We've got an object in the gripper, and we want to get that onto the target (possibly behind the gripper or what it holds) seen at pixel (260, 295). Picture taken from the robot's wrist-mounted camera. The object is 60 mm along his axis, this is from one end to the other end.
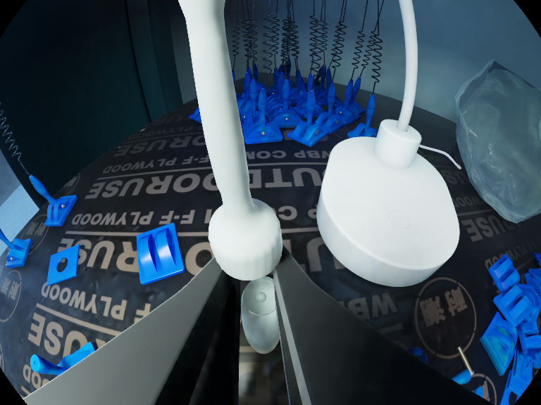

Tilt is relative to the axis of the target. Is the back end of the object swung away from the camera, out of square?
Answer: No
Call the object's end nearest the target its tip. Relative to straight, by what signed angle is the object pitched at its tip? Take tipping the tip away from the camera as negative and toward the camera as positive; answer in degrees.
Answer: -5°
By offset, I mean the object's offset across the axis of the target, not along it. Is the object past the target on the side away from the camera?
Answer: Yes
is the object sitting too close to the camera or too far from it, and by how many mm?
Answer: too far from the camera, 4.2 mm
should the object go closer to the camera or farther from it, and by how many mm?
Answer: closer to the camera, 4.2 mm
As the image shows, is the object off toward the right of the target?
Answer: No
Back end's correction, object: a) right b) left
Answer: a
